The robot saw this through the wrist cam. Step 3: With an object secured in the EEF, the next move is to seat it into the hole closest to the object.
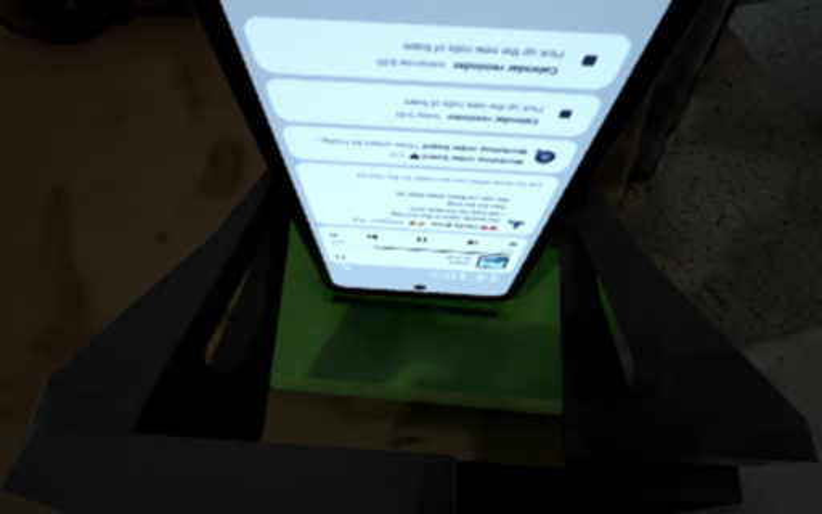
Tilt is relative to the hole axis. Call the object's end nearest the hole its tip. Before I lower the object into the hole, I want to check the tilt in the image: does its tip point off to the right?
Yes
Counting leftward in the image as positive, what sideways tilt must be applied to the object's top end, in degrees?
-3°
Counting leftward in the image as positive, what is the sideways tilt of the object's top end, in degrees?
3°
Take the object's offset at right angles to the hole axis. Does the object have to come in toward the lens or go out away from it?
in
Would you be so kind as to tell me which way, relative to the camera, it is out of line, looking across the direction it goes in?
Away from the camera
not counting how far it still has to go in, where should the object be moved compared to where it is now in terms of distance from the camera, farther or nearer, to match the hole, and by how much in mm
nearer, 3.0 mm
